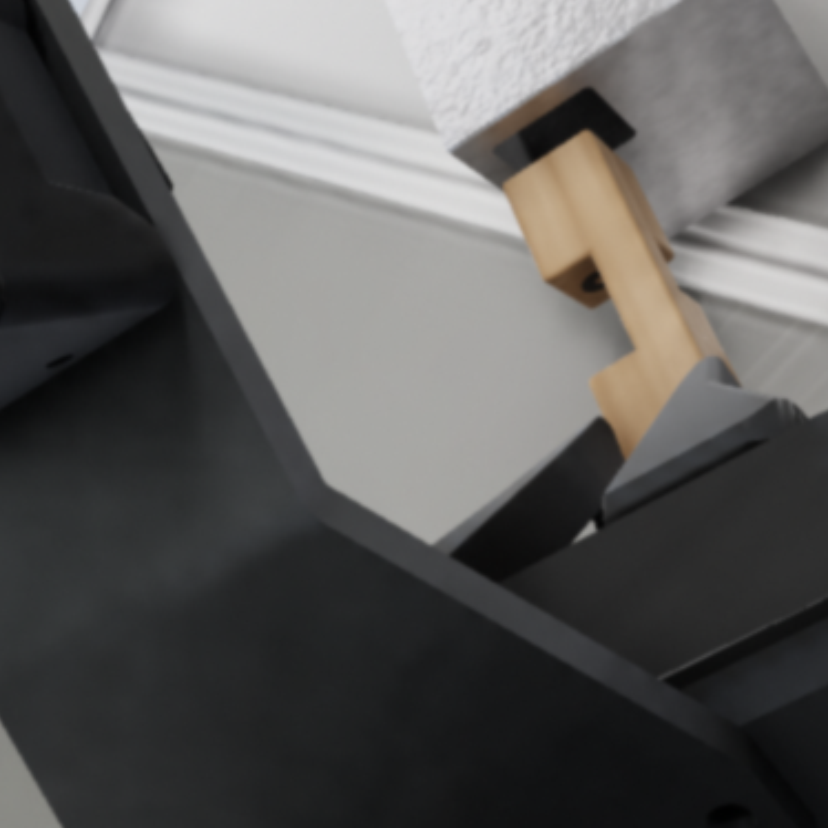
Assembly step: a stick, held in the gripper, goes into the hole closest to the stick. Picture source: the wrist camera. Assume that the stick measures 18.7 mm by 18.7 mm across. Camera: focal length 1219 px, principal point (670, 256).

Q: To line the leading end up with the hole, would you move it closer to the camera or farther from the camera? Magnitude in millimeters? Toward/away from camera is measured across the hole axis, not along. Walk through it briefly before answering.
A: Leading end at (566, 174), hole at (566, 141)
Gap along the axis ≈ 3.6 mm
Pushed straight in, it lands at (559, 158)
Its miss has a component of 12.5 px farther from the camera
Scale that way ≈ 3.13 px/mm
Offset = 12.5 / 3.13 = 4.0 mm
=> 4.0 mm closer

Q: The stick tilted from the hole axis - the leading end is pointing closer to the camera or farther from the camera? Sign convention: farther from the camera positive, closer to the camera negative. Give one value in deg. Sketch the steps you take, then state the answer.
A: If it were straight, the stick would be seen about 57° from end-on
It's seen about 58° from end-on
Its tail end leans 58 - 57 = 1° farther from the camera, so its leading end points closer to the camera
=> -1

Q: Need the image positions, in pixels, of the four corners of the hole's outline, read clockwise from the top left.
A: (489, 150), (589, 84), (638, 134), (546, 193)

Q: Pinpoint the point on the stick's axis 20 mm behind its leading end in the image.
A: (608, 263)

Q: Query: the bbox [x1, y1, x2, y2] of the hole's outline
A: [489, 84, 638, 193]

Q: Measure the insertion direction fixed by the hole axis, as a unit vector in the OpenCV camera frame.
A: [-0.39, -0.80, 0.46]

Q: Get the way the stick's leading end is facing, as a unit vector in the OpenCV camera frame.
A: [-0.40, -0.80, 0.45]

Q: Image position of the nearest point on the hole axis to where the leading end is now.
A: (573, 157)
